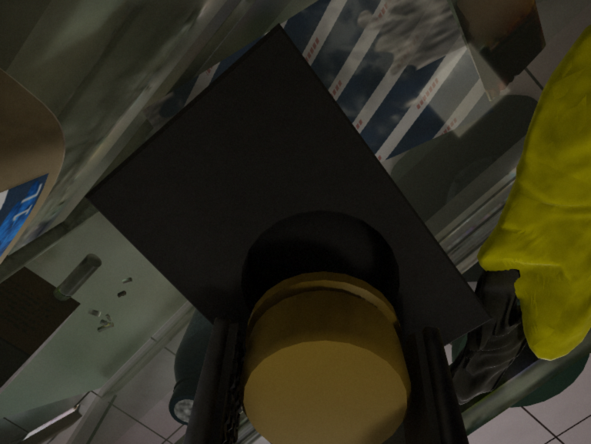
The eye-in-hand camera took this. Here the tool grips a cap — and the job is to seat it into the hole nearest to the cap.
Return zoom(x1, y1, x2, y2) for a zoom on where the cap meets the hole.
zoom(140, 124, 460, 444)
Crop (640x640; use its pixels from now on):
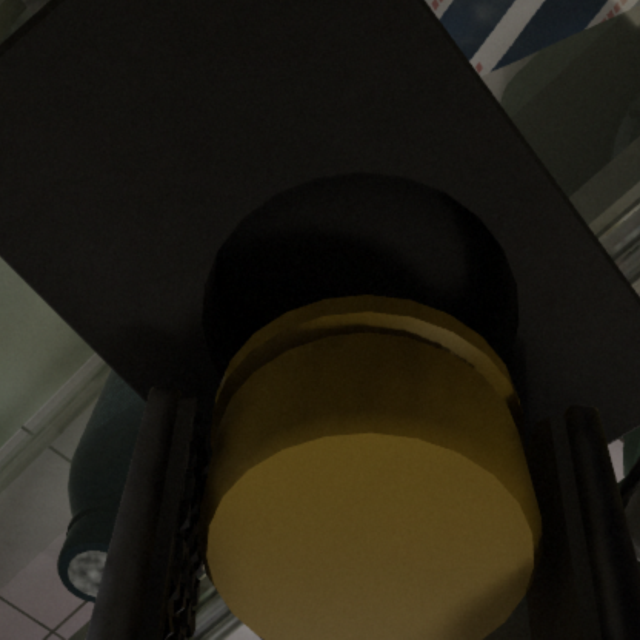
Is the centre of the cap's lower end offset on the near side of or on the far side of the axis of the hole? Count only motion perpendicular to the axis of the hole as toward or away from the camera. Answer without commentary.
far side
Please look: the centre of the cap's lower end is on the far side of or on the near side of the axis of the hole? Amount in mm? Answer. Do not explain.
15 mm to the far side
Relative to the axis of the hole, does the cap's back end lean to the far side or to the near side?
far side
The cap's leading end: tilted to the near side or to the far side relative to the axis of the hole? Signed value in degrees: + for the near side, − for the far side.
4
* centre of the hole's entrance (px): (359, 322)
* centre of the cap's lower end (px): (365, 425)
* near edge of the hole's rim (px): (350, 172)
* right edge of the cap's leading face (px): (520, 420)
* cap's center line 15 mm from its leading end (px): (367, 501)
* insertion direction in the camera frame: [0.02, -0.35, 0.93]
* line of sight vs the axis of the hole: 30°
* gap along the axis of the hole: 5 mm
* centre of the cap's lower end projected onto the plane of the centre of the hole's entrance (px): (364, 404)
